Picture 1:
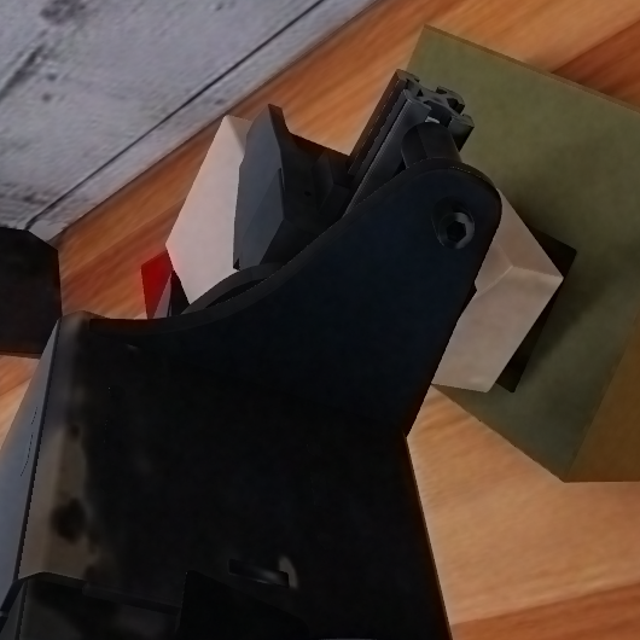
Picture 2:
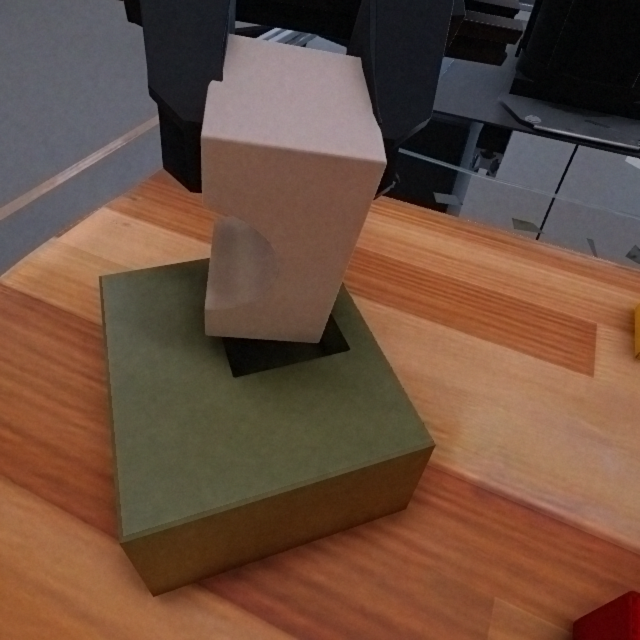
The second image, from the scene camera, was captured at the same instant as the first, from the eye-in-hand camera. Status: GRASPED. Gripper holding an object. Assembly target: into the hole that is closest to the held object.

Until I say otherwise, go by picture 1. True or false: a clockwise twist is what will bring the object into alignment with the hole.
False
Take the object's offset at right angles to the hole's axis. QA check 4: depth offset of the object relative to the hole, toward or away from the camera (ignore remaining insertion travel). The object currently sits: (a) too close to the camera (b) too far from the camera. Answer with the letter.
a
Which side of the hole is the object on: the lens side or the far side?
the lens side
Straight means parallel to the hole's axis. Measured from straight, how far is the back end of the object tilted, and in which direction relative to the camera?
14°, away from the camera
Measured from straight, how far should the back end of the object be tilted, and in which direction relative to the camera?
14°, toward the camera
